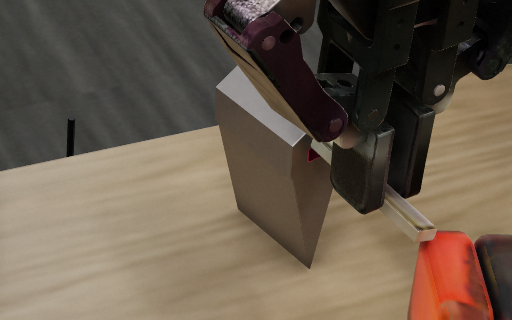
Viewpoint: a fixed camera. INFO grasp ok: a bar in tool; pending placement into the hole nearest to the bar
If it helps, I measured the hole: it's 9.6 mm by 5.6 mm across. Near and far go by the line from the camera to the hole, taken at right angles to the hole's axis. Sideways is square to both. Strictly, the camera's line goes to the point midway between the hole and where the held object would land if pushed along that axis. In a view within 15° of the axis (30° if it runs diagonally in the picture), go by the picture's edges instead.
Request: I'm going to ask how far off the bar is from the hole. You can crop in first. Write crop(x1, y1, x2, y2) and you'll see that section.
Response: crop(270, 80, 370, 180)
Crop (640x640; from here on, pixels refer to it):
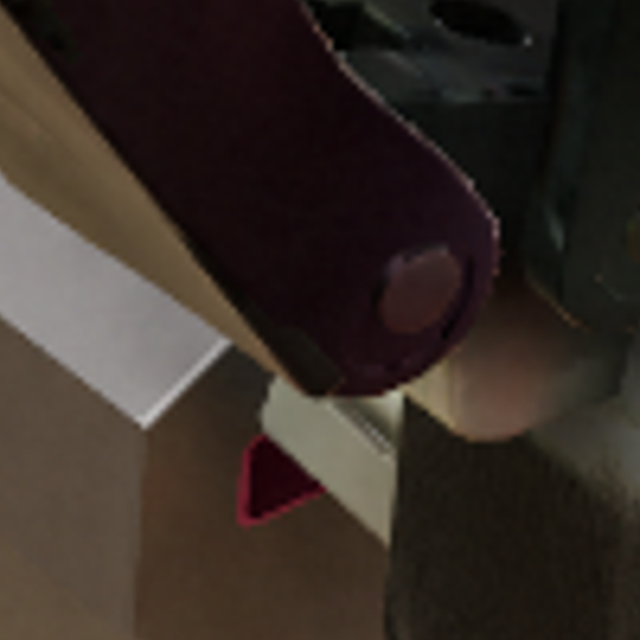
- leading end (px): (327, 384)
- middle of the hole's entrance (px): (315, 453)
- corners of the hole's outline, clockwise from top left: (251, 443), (385, 382), (378, 463), (245, 524)
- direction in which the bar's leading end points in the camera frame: [-0.56, -0.54, 0.63]
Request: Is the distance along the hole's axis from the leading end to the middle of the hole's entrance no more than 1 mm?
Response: yes
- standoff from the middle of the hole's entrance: 0.4 mm
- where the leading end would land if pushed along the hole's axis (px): (322, 380)
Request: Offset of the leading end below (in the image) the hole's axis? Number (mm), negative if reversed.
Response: -3.4
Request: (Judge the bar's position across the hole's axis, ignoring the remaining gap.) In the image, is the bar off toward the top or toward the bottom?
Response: Top
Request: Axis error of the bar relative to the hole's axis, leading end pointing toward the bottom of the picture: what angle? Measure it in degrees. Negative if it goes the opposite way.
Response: -4
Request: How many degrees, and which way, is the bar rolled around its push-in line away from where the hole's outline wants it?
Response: 17° clockwise.
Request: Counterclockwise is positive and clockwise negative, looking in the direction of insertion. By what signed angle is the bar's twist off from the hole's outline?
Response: -17°
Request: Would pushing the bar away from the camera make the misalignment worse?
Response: No
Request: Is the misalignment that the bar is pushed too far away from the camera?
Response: No
